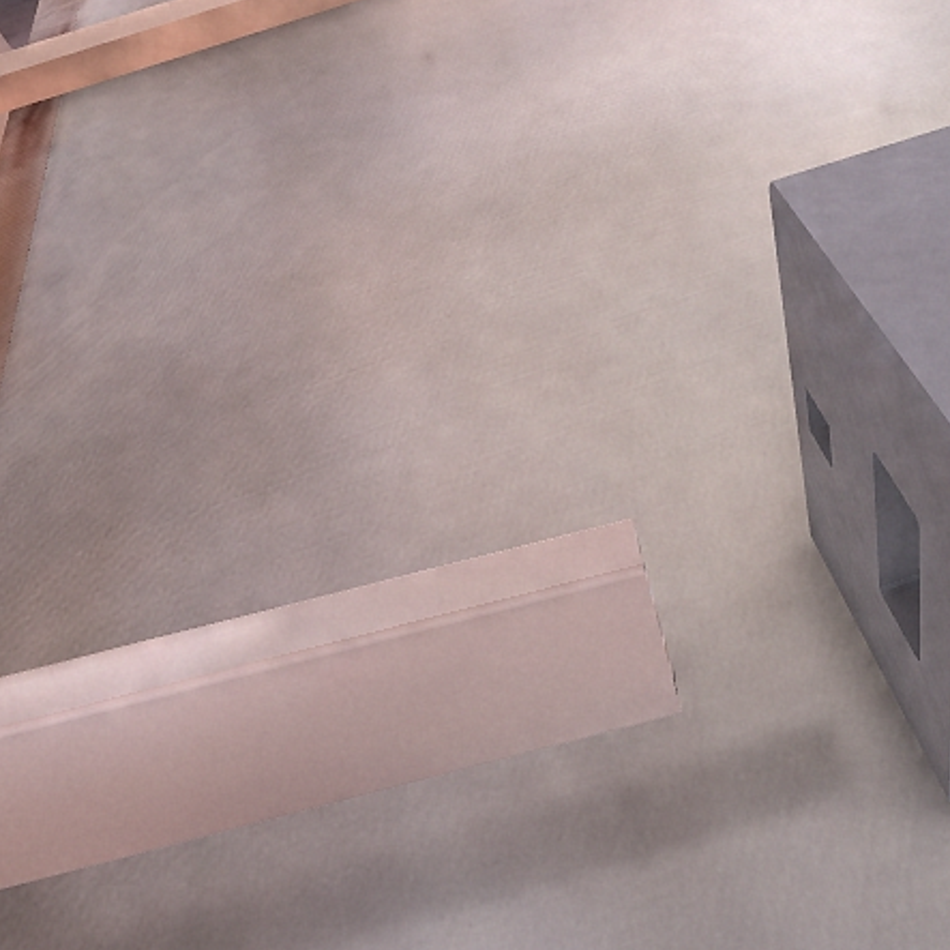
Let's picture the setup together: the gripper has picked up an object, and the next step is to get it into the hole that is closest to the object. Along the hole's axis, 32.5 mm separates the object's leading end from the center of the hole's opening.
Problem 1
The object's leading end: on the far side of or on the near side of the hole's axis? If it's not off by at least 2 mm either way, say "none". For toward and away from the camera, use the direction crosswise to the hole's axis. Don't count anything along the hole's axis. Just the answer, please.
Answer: Near side
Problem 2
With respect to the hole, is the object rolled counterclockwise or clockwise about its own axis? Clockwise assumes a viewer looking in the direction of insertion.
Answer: Counterclockwise
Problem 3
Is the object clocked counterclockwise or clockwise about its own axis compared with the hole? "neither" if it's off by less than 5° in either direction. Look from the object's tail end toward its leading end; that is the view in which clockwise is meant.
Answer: Counterclockwise
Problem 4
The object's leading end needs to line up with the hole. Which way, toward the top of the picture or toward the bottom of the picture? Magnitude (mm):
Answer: 3 mm down
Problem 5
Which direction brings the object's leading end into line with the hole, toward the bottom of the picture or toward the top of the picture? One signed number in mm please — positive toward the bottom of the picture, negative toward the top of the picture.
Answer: 3
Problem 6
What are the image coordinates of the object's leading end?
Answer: (658, 618)
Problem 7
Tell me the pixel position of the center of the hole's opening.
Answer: (897, 560)
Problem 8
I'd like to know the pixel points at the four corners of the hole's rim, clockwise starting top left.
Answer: (872, 447), (919, 521), (920, 664), (879, 591)
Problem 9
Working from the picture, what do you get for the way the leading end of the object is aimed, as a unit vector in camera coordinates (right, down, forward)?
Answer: [0.97, -0.24, 0.03]
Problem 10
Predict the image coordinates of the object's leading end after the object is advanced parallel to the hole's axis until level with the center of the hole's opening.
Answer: (896, 537)
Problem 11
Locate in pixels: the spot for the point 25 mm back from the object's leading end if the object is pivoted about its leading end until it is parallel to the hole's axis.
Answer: (468, 683)
